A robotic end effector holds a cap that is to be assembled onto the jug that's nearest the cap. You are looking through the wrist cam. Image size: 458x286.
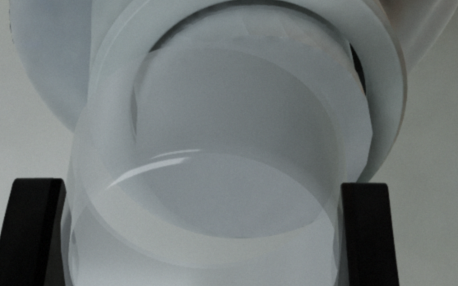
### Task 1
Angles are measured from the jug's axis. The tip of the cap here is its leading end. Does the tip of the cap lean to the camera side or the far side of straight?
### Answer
It leans to the camera side, by 3°.

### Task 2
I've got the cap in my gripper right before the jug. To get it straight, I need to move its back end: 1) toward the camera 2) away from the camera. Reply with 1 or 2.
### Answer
1

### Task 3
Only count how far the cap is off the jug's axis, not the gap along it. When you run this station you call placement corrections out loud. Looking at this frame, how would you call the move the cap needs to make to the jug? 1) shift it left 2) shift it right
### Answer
2

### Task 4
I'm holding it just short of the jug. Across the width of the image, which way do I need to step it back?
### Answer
To the right.

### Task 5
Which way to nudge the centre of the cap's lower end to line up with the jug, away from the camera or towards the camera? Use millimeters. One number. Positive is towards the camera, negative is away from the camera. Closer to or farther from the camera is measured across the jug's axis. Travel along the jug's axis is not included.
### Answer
0.8

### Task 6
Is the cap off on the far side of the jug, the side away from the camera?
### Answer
Yes

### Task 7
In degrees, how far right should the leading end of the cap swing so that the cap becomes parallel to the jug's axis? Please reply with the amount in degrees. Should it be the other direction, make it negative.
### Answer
-4

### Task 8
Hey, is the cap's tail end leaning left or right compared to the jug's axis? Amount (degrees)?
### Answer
Left, 4°
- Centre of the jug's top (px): [255, 143]
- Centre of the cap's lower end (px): [208, 163]
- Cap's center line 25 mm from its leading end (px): [203, 263]
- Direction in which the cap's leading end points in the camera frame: [-0.02, -0.59, 0.81]
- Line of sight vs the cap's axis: 36°
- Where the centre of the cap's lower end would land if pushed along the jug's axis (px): [208, 152]
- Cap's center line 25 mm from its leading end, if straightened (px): [214, 255]
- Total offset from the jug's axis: 8.1 mm
